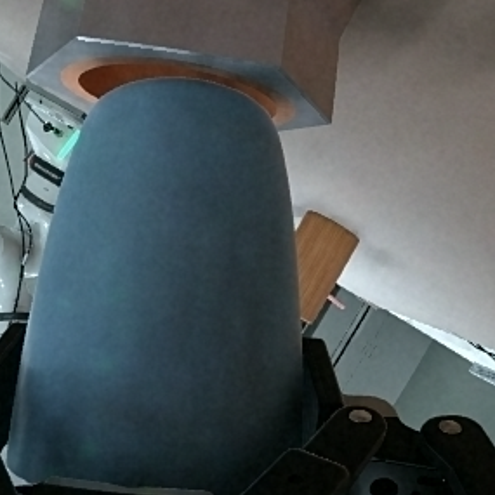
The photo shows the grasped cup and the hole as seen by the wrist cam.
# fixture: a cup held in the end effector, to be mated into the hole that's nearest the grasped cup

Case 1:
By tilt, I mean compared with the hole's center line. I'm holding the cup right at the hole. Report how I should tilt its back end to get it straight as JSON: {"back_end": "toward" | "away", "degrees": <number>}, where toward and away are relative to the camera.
{"back_end": "away", "degrees": 13}
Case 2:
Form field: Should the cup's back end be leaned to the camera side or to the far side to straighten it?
The back end should be leaned 13° to the far side.
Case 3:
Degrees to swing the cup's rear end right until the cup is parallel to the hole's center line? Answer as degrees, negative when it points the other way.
-4
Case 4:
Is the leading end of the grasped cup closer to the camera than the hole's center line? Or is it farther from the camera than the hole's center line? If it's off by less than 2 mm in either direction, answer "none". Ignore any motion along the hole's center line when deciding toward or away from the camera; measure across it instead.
closer
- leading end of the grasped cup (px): (183, 112)
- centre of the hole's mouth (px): (177, 98)
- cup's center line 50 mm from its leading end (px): (169, 275)
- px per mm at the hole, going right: 3.0
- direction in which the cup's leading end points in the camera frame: [0.08, -0.96, 0.27]
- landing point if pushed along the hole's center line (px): (186, 89)
